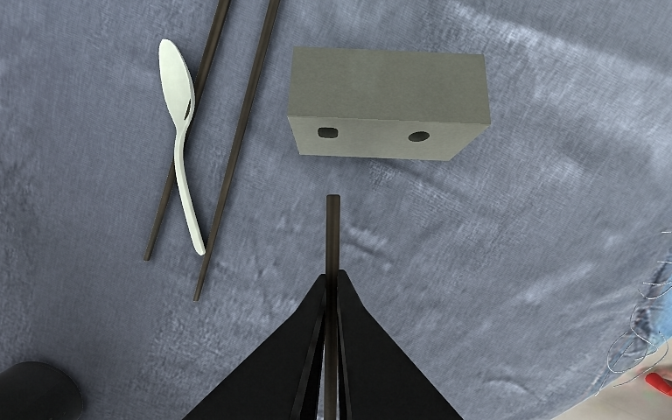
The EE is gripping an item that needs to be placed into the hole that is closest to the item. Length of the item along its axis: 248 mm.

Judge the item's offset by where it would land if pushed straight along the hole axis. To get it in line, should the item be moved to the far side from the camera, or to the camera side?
To the far side from the camera, 3.0 mm.

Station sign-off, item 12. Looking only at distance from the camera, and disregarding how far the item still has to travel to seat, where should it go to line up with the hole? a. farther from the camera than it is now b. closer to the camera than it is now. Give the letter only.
a

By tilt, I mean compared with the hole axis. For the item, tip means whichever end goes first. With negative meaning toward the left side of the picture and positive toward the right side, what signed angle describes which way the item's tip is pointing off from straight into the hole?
-2°

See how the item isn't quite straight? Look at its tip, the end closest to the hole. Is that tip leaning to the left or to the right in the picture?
Left

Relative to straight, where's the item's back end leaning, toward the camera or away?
It's leaning away from the camera.

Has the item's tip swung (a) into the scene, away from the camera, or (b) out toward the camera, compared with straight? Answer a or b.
b

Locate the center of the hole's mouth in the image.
(327, 132)

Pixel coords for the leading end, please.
(333, 194)

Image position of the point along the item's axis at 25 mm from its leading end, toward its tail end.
(332, 250)

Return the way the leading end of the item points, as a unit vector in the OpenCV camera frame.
[0.02, -1.00, -0.06]
